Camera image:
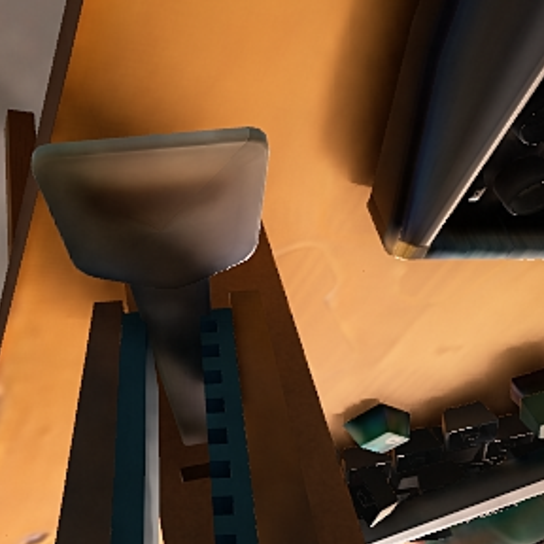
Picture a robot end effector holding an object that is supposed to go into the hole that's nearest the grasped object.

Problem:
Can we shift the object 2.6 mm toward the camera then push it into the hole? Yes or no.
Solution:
No. That move goes the wrong way. Tilt the object's tail end 3 degrees toward the camera, pivoting on its leading end. Turn it 7 degrees counterclockwise, as seen from its tail end. Move the object 2.6 mm away from the camera. Then push it straight in.
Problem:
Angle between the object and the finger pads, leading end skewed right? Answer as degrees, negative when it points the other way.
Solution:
+2
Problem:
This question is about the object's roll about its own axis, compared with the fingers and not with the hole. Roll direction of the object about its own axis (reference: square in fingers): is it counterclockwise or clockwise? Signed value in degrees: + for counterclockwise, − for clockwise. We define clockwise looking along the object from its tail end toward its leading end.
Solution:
0
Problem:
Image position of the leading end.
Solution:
[200, 440]
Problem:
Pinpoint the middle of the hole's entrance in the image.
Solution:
[206, 470]
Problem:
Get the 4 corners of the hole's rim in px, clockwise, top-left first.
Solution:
[179, 468], [230, 458], [233, 472], [181, 482]
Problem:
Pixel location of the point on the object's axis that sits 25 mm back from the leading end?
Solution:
[185, 350]
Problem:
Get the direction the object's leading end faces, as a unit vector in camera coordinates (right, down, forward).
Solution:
[0.16, 0.61, 0.78]
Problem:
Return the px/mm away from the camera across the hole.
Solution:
5.3
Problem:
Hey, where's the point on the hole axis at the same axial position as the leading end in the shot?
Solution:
[197, 425]
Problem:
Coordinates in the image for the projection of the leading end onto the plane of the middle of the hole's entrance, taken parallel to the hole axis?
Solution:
[208, 484]
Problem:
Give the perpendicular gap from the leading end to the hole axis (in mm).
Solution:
2.6
